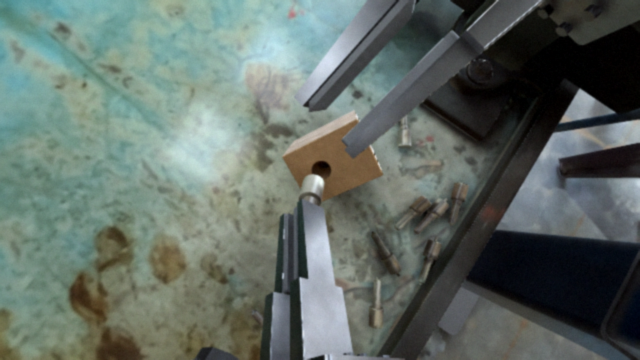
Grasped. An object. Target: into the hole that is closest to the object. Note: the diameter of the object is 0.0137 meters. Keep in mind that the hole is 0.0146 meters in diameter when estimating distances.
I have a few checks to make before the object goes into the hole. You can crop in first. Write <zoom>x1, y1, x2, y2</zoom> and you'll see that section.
<zoom>280, 120, 380, 220</zoom>
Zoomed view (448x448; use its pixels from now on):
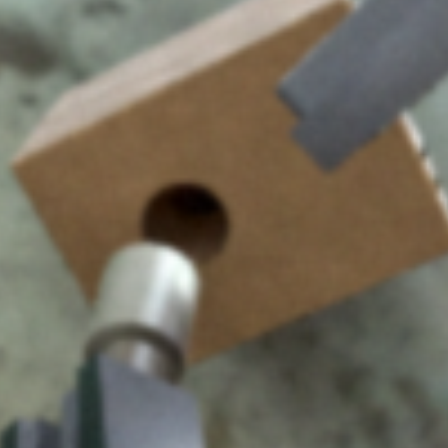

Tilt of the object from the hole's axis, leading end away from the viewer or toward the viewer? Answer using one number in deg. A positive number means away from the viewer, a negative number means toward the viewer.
-18

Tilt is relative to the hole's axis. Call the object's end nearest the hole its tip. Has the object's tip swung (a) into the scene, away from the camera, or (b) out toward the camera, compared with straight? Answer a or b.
b
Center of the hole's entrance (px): x=185, y=226
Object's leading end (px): x=151, y=279
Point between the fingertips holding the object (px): x=97, y=421
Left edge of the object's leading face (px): x=104, y=268
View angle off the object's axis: 41°
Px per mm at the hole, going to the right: 6.1
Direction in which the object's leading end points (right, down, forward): [0.12, -0.63, 0.76]
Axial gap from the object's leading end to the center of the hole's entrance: 25.2 mm
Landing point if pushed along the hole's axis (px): x=167, y=222
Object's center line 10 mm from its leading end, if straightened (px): x=144, y=306
